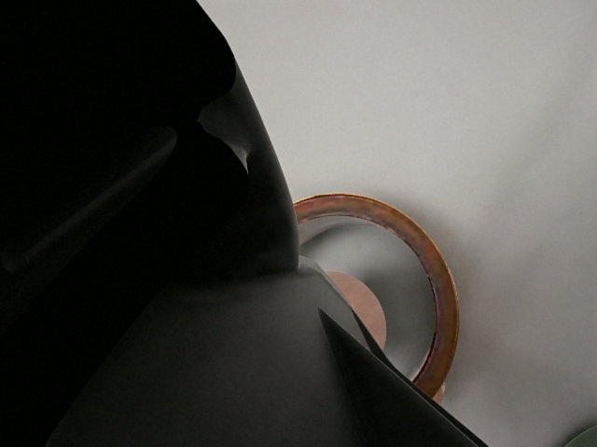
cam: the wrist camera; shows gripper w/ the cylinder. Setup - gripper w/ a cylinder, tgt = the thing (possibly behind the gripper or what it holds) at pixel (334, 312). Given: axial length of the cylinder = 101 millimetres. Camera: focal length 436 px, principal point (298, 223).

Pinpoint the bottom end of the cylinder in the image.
(330, 326)

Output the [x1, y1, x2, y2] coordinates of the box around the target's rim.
[246, 215, 436, 412]

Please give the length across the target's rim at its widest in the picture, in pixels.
201

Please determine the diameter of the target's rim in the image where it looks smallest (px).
189

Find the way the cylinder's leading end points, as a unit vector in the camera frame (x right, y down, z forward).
[0.29, 0.09, 0.95]

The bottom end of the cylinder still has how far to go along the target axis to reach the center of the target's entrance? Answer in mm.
Hard to tell when looking along the axis: roughly 0 to 12 mm. A look from the side would settle it.

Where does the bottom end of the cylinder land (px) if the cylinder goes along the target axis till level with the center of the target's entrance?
(332, 325)

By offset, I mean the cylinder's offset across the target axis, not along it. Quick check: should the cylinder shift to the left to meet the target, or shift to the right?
It should shift to the right.

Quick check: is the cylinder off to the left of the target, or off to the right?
It's off to the left.

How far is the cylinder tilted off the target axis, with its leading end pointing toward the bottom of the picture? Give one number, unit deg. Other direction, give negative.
-1

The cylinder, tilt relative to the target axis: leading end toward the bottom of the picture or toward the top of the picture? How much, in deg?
1° up

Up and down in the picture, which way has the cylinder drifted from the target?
Down

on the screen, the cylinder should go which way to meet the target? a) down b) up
b
